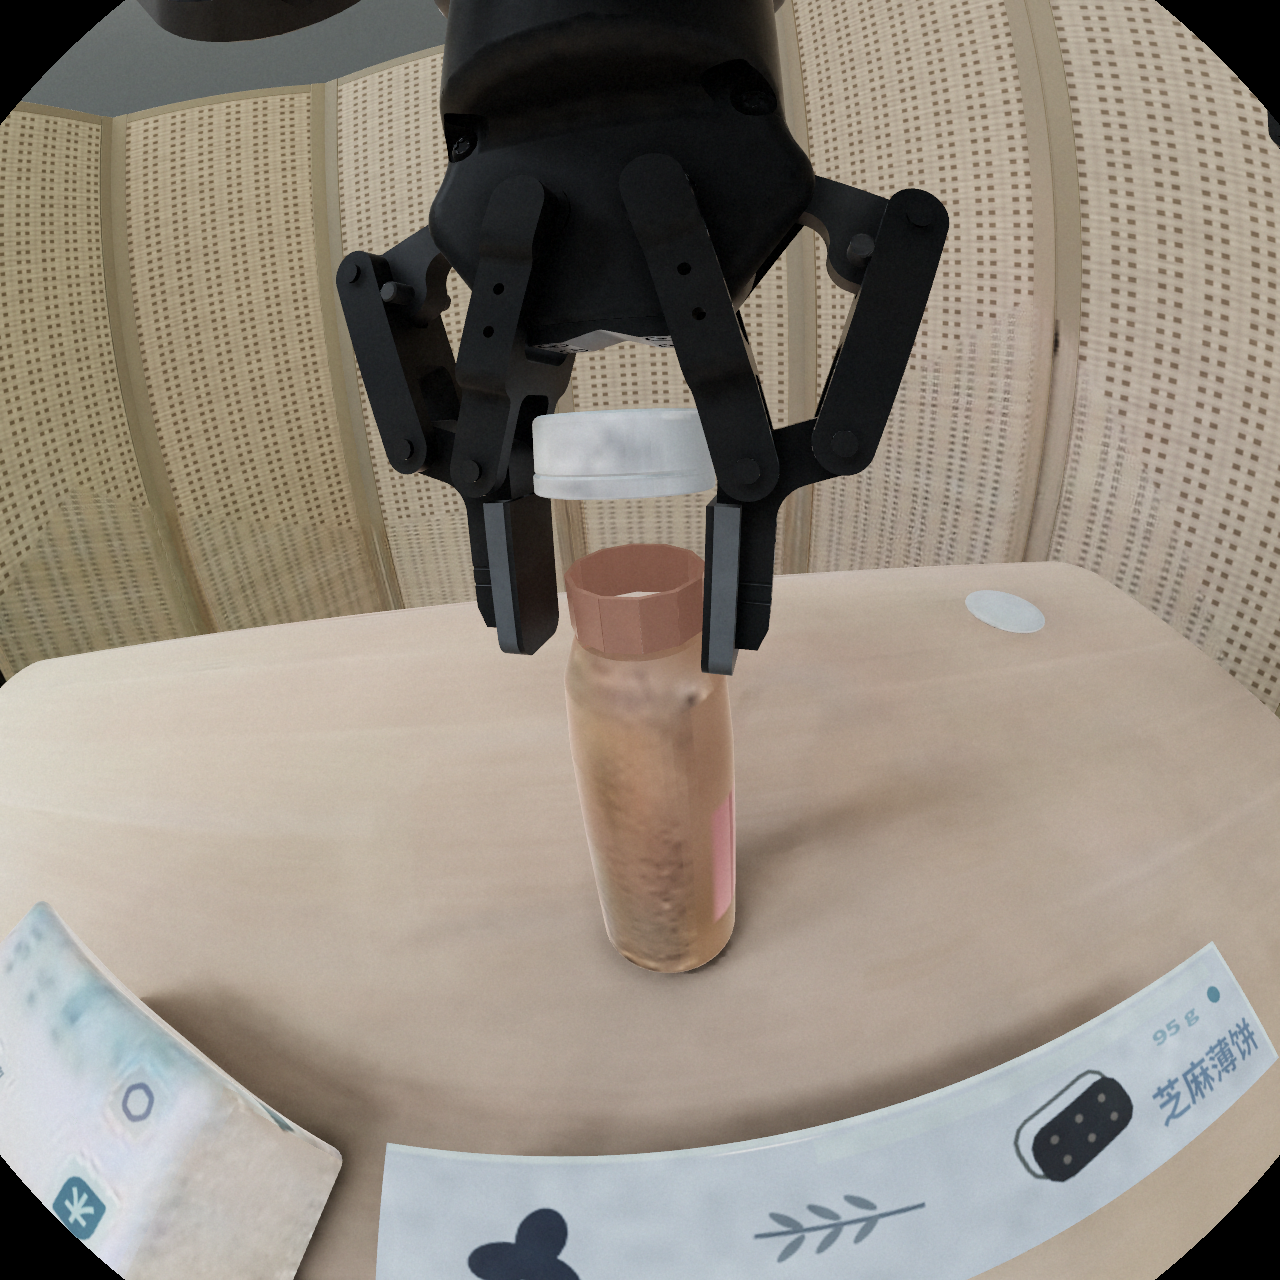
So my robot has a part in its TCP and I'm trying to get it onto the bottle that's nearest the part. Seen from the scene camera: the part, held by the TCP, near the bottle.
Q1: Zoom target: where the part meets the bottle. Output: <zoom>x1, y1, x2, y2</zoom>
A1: <zoom>400, 360, 770, 730</zoom>
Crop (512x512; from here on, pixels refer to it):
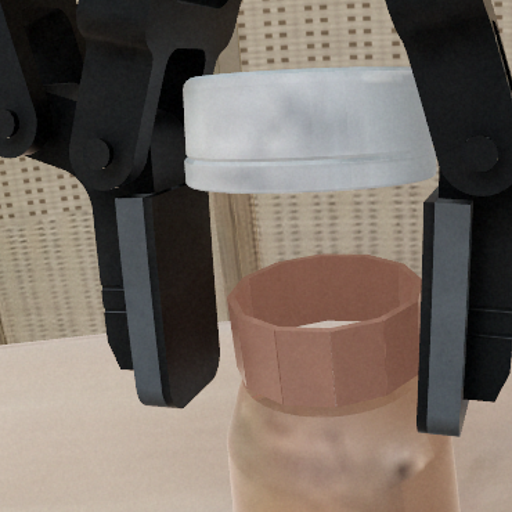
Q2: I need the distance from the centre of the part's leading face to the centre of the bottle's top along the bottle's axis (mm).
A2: 21.5 mm
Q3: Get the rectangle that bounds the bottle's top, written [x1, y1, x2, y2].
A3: [227, 252, 422, 331]
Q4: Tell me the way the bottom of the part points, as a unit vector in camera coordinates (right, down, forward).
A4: [0.04, 0.92, 0.38]
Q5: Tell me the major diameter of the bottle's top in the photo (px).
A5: 195 px
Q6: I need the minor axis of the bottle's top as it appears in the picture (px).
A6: 78 px
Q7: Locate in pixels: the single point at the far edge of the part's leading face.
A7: (310, 163)
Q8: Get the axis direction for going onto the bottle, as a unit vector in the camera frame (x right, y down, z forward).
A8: [0.06, 0.86, 0.51]
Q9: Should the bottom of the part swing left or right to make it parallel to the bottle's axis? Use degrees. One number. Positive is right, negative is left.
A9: 1.7
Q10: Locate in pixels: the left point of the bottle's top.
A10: (226, 295)
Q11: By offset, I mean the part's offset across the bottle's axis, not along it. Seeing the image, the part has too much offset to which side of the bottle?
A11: The left
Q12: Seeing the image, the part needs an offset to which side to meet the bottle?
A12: The right
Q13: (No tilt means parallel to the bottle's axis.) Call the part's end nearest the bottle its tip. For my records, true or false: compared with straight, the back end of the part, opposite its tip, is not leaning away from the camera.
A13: False
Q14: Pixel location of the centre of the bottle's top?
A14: (324, 287)
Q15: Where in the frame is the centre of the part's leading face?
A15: (311, 175)
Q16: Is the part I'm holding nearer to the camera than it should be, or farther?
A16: It's nearer than it should be.
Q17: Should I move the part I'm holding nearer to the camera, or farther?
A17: I should move it farther.
